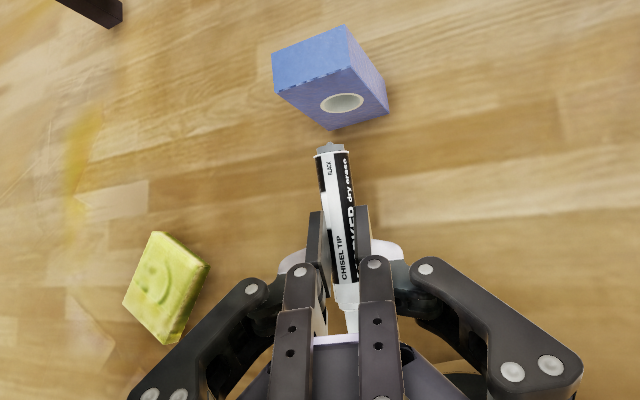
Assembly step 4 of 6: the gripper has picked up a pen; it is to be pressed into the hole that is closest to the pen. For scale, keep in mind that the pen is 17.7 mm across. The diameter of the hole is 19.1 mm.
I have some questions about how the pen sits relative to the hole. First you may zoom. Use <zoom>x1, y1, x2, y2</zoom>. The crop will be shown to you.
<zoom>210, 30, 450, 270</zoom>
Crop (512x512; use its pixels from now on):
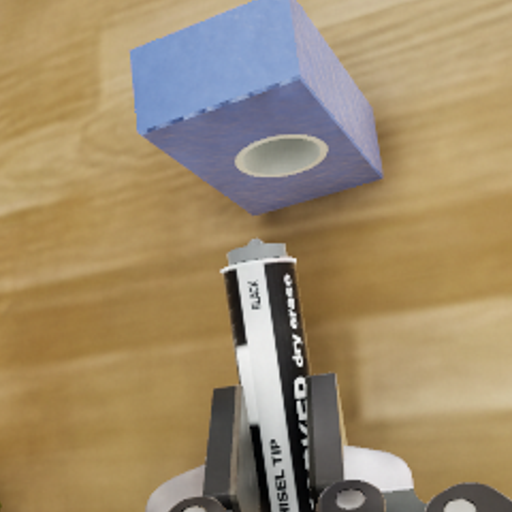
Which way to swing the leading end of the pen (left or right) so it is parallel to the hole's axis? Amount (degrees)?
Right, 0.8 degrees
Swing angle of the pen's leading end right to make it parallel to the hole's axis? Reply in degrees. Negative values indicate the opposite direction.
0.8
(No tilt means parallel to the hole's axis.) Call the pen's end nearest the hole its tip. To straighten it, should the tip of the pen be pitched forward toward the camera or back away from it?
The tip should be pitched back away from the camera.
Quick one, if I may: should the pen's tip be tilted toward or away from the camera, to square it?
Away
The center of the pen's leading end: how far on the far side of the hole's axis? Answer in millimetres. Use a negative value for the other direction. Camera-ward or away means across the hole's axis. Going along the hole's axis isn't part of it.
-4.0
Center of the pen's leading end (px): (254, 238)
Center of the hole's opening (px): (281, 156)
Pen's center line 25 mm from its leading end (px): (269, 344)
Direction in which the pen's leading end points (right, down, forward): [-0.14, -0.99, 0.03]
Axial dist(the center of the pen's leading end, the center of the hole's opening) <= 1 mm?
No
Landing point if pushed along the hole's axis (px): (244, 155)
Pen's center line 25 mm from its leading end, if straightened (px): (267, 342)
